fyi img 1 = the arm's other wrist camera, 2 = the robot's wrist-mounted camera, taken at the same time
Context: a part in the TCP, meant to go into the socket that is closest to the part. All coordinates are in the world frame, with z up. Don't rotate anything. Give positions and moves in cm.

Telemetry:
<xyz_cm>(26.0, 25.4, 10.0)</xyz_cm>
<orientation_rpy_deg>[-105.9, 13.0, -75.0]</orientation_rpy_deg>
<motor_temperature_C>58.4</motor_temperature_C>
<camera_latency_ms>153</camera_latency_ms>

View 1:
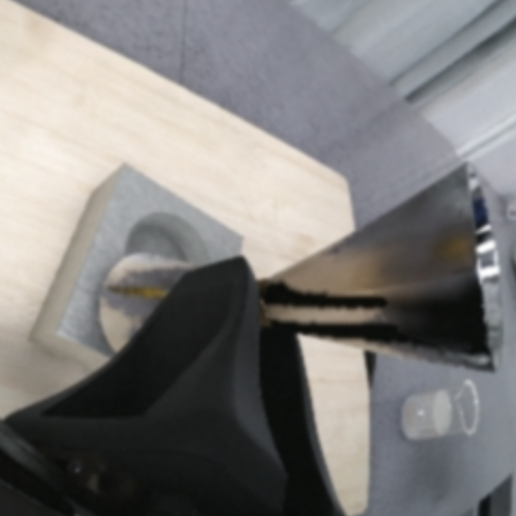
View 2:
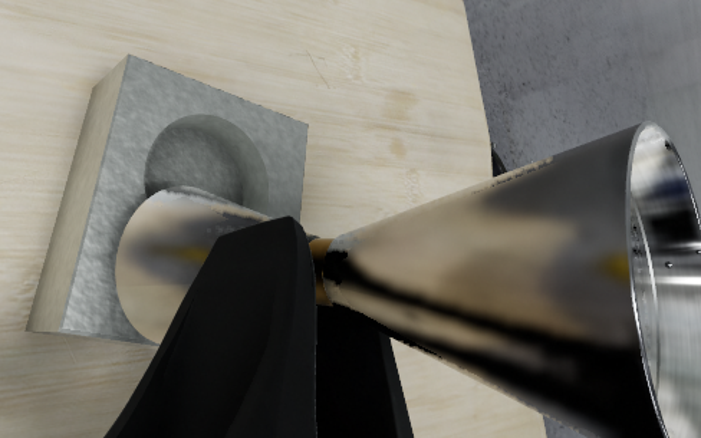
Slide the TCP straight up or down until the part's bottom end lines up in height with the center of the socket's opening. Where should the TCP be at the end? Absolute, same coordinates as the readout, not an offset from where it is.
(26.0, 25.4, 9.4)
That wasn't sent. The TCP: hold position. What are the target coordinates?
(26.0, 25.4, 10.0)
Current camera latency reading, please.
153 ms
